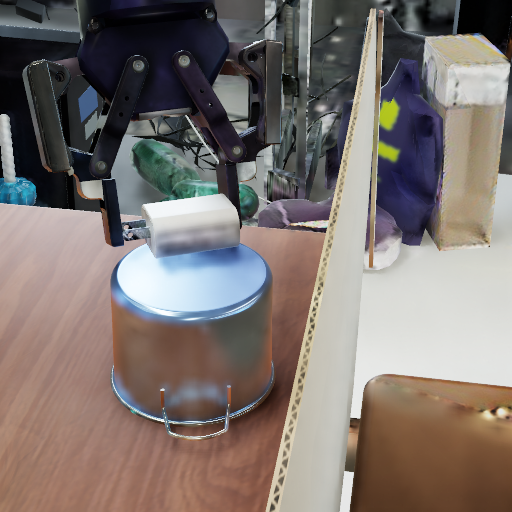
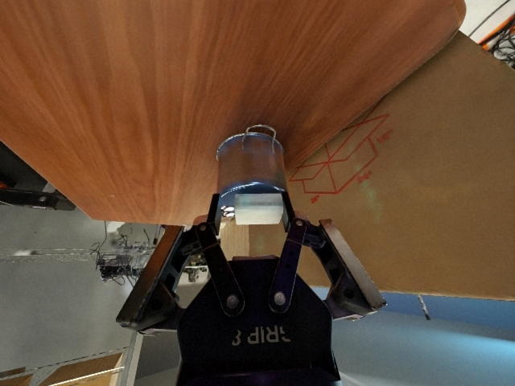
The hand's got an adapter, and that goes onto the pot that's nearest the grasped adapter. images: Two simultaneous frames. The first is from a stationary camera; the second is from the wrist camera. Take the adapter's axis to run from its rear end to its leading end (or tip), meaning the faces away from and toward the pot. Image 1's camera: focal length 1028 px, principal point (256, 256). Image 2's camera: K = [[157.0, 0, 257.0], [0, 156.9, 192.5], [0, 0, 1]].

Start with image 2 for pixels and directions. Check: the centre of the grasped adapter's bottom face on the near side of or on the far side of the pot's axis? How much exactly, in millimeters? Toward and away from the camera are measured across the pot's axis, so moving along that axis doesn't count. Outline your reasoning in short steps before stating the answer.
Image 2: leading end at (257, 200), pot at (253, 202)
Image 1: leading end at (191, 244), pot at (193, 270)
Let g be the gap along the axis, d the offset away from image 2's camera, and s the offset to the right in image 2
s ≈ 5.0 mm
In image 2 it looks -2.3 mm out along the axis: 0.92 g + 0.39 d - 0.01 s = -2.3
In image 1 it looks 14.4 mm out along the axis: 0.87 g - 0.48 d + 0.15 s = 14.4
Solving: g = 5.4 mm, d = -18.6 mm
Final answer: Near side, 18.6 mm

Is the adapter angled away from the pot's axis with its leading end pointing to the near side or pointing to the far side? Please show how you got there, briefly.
If it were straight, the adapter would be seen about 66° from end-on
It's seen about 59° from end-on
Its rear end leans 66 - 59 = 7° to the near side, so its leading end points to the far side
Final answer: Far side

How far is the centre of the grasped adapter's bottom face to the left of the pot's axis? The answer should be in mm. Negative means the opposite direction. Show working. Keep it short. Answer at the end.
Leading end at (257, 200), pot at (253, 202)
Gap along the axis ≈ 5.5 mm
Pushed straight on, it lands at (257, 195)
Its miss has a component of 4.2 px right
Scale that way ≈ 0.84 px/mm
Offset = 4.2 / 0.84 = 5.0 mm
Final answer: -5.0

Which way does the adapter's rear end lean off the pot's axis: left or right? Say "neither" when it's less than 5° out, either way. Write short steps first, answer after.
Leading end at (257, 200)
20 mm back along its center line: (258, 216)
If it were straight, that would be at (258, 217)
The difference has a component of 0.3 px left
At about 0.95 px/mm, that's 0.3 / 0.95 = 0.3 mm
Its rear end leans asin(0.3 / 20) = 1° that way, so its leading end points right
Final answer: neither
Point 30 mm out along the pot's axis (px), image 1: (192, 221)
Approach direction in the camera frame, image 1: [-0.02, 0.87, 0.49]
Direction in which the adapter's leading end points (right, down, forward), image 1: [0.04, 0.92, 0.38]
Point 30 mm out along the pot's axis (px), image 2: (254, 226)
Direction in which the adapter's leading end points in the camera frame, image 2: [-0.04, -0.83, 0.55]
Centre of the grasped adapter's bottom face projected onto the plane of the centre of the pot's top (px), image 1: (191, 253)

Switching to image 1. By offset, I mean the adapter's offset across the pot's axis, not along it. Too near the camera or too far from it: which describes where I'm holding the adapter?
Too far from it.
